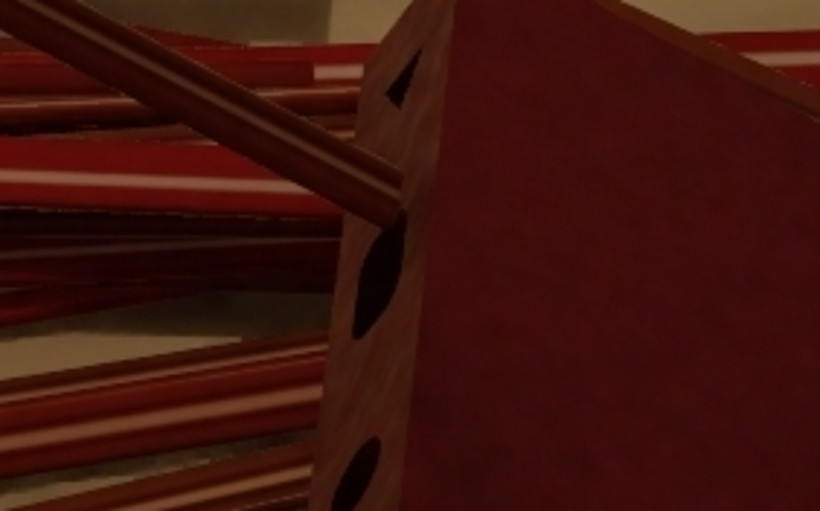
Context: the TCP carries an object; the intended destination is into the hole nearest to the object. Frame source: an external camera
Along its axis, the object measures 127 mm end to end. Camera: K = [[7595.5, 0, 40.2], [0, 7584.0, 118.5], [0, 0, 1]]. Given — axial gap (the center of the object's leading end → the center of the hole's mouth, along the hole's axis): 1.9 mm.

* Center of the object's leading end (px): [394, 200]
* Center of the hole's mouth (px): [379, 274]
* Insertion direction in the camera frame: [0.86, 0.45, 0.22]
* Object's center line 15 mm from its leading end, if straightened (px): [202, 99]
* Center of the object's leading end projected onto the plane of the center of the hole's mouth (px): [419, 213]
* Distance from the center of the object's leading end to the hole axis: 5.1 mm
